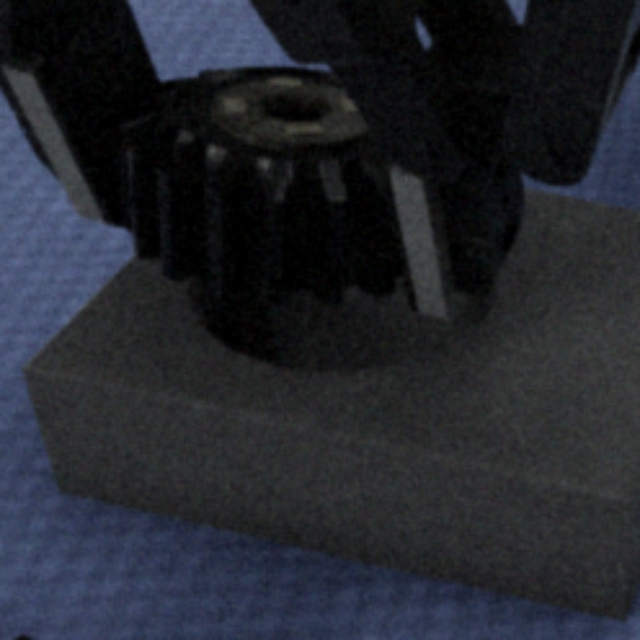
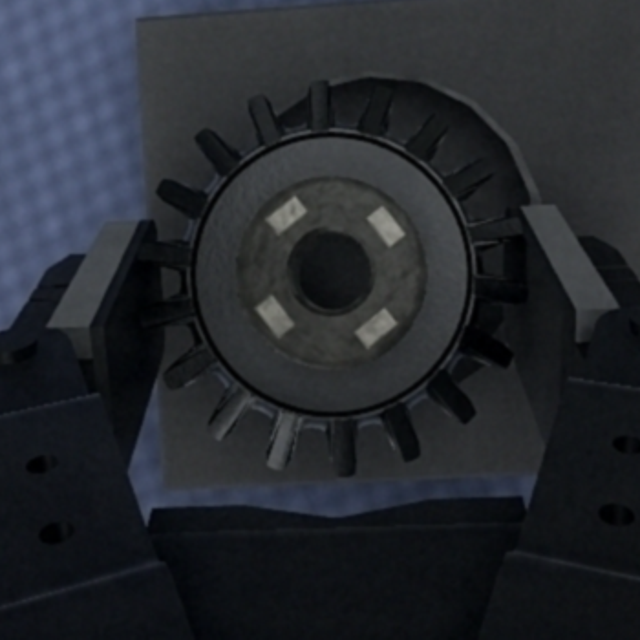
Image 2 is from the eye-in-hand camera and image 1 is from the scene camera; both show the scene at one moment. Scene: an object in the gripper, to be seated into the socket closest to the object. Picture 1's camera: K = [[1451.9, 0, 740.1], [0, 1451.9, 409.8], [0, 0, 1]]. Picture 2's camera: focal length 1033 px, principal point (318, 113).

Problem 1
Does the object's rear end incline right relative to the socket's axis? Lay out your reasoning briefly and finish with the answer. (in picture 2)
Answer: Leading end at (332, 276)
20 mm back along its center line: (331, 271)
If it were straight, that would be at (323, 294)
The difference has a component of 8.1 px right
At about 7.58 px/mm, that's 8.1 / 7.58 = 1.1 mm
Its rear end leans asin(1.1 / 20) = 3° that way, so its leading end points left
Answer: yes

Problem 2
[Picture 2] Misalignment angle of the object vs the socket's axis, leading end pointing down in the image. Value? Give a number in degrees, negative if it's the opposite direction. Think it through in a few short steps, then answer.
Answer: Leading end at (332, 276)
20 mm back along its center line: (331, 271)
If it were straight, that would be at (323, 294)
The difference has a component of 23.0 px up in the image
At about 7.64 px/mm, that's 23.0 / 7.64 = 3.0 mm
Its rear end leans asin(3.0 / 20) = 9° that way, so its leading end points down in the image
Answer: 9

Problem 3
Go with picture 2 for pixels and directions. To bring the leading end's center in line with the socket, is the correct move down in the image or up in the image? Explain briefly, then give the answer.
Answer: Leading end at (332, 276), socket at (377, 236)
Gap along the axis ≈ 10.4 mm
Pushed straight in, it lands at (336, 268)
Its miss has a component of 32.1 px down in the image
Scale that way ≈ 6.25 px/mm
Offset = 32.1 / 6.25 = 5.1 mm
Answer: up

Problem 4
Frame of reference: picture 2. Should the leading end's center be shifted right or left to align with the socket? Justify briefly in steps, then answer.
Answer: Leading end at (332, 276), socket at (377, 236)
Gap along the axis ≈ 10.4 mm
Pushed straight in, it lands at (336, 268)
Its miss has a component of 40.9 px left
Scale that way ≈ 6.23 px/mm
Offset = 40.9 / 6.23 = 6.6 mm
Answer: right
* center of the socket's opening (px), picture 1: (349, 275)
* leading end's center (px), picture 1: (293, 232)
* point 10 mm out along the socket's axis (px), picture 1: (343, 227)
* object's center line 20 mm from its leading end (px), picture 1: (294, 121)
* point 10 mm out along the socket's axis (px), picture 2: (376, 242)
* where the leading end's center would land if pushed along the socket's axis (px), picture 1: (300, 282)
